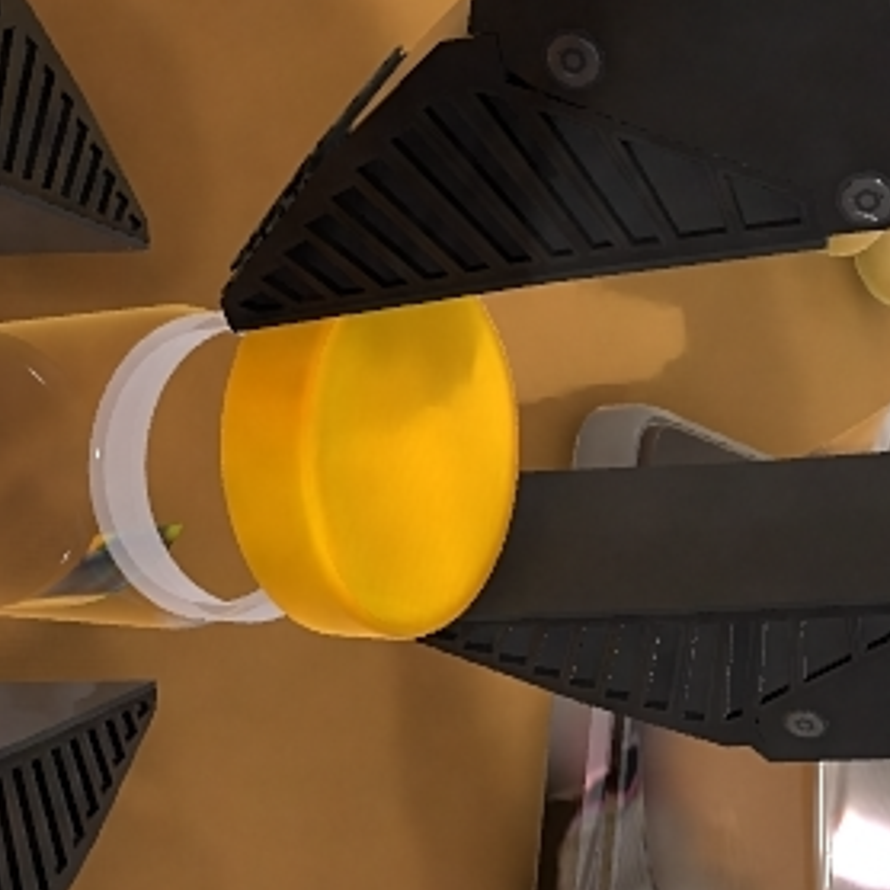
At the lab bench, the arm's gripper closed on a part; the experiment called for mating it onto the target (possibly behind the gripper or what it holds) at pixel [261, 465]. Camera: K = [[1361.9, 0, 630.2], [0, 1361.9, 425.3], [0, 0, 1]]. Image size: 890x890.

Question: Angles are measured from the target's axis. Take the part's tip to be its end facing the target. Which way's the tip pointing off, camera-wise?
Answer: Toward the camera.
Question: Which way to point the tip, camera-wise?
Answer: Away from the camera.
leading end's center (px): (345, 444)
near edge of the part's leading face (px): (211, 446)
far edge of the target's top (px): (369, 462)
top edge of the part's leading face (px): (344, 257)
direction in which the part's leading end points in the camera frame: [-0.90, 0.01, 0.43]
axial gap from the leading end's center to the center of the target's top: 0.0140 m
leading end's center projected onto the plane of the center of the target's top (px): (262, 446)
